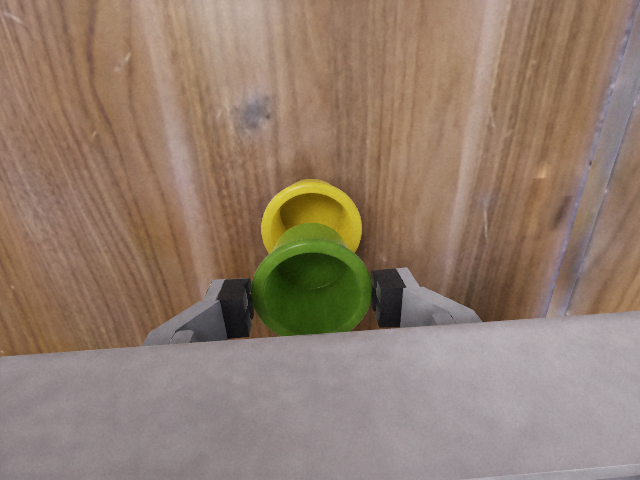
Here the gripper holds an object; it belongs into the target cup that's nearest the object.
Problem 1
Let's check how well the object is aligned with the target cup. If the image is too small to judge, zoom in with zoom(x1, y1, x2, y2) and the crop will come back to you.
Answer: zoom(230, 180, 390, 340)
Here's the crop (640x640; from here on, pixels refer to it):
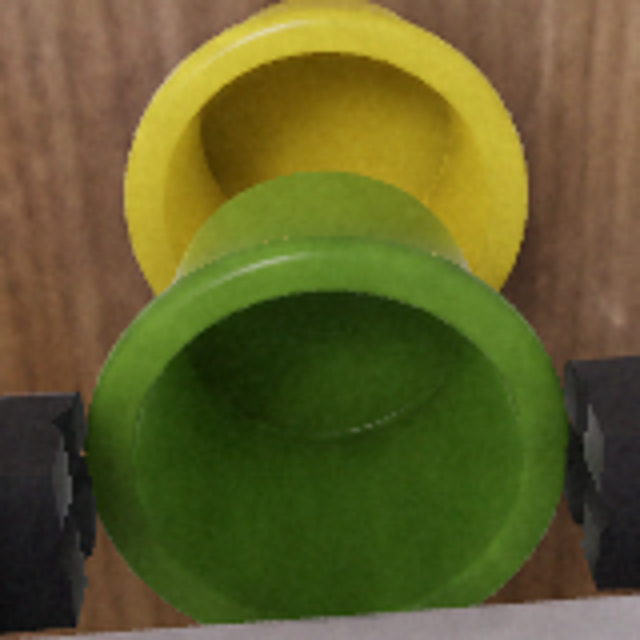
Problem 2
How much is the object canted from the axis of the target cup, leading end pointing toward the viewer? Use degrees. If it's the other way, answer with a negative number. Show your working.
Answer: Leading end at (323, 309)
30 mm back along its center line: (328, 435)
If it were straight, that would be at (324, 435)
The difference has a component of 0.2 px toward the viewer
At about 7.77 px/mm, that's 0.2 / 7.77 = 0.0 mm
Its rear end leans asin(0.0 / 30) = 0° that way
Final answer: 0
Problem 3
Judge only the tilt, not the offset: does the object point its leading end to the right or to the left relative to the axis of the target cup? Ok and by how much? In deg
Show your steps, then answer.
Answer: Leading end at (323, 309)
30 mm back along its center line: (328, 435)
If it were straight, that would be at (324, 435)
The difference has a component of 3.6 px to the right
At about 9.16 px/mm, that's 3.6 / 9.16 = 0.4 mm
Its rear end leans asin(0.4 / 30) = 1° that way, so its leading end points to the left
Final answer: left, 1 degree
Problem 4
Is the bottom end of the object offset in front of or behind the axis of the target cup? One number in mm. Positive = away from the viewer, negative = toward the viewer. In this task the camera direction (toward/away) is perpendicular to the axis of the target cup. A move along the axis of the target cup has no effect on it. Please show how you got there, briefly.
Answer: Leading end at (323, 309), target cup at (327, 211)
Gap along the axis ≈ 11.3 mm
Pushed straight in, it lands at (323, 271)
Its miss has a component of 59.6 px away from the viewer
Scale that way ≈ 6.64 px/mm
Offset = 59.6 / 6.64 = 9.0 mm
Final answer: 9.0
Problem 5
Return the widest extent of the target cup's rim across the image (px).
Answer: 329 px
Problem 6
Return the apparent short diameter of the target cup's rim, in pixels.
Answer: 298 px
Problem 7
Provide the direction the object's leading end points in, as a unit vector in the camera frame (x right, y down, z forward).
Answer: [-0.04, -0.41, 0.91]
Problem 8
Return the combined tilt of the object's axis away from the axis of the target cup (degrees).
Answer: 1 degree
